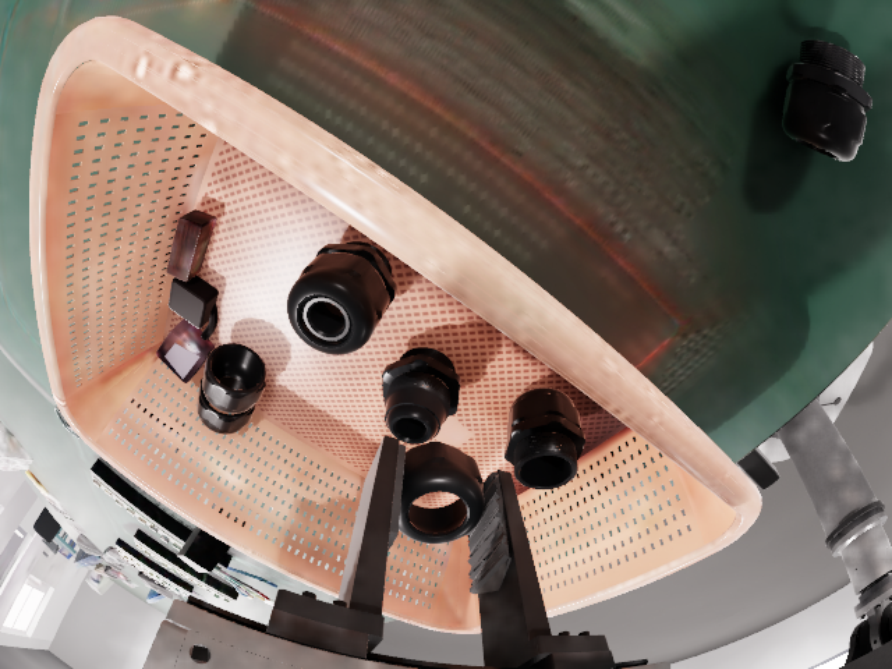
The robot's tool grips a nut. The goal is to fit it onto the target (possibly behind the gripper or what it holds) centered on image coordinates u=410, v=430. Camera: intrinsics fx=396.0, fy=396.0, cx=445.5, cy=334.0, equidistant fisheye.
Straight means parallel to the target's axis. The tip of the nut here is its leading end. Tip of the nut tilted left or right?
Left
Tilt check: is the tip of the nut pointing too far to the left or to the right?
left
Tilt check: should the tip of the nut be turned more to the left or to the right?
right
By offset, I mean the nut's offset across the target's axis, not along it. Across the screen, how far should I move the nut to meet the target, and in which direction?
15 mm to the left
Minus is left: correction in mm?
-15 mm
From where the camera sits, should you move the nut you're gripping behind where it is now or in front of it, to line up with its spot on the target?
In front
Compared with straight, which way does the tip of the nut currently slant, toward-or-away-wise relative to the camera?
Away from the camera
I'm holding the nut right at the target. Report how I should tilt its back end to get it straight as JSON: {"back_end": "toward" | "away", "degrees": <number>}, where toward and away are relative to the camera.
{"back_end": "away", "degrees": 22.6}
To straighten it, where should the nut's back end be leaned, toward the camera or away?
It should be leaned away from the camera.
